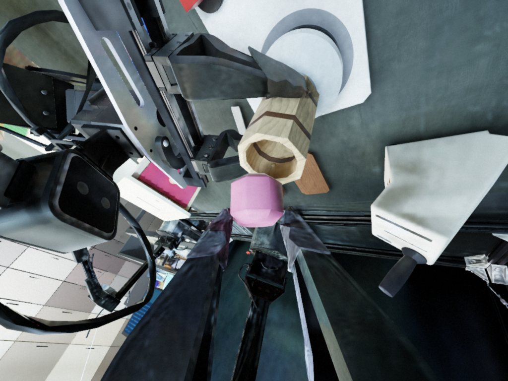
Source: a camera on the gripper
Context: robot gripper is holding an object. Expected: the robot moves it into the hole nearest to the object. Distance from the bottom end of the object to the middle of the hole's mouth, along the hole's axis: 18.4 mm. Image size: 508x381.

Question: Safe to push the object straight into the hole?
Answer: No. Tilt the object's tail end 20° left and 10° towards the camera, pivoting on its leading end. Shift the object 4.3 mm right and 2.7 mm away from the camera. Then push it straight in.
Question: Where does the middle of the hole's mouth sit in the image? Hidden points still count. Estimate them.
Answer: [270, 162]
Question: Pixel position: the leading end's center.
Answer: [255, 180]
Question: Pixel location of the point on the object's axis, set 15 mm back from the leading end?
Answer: [256, 205]
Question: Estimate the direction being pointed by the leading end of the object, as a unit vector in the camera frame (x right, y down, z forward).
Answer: [-0.02, -0.93, 0.36]
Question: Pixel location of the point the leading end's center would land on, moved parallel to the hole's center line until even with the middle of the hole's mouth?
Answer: [264, 157]
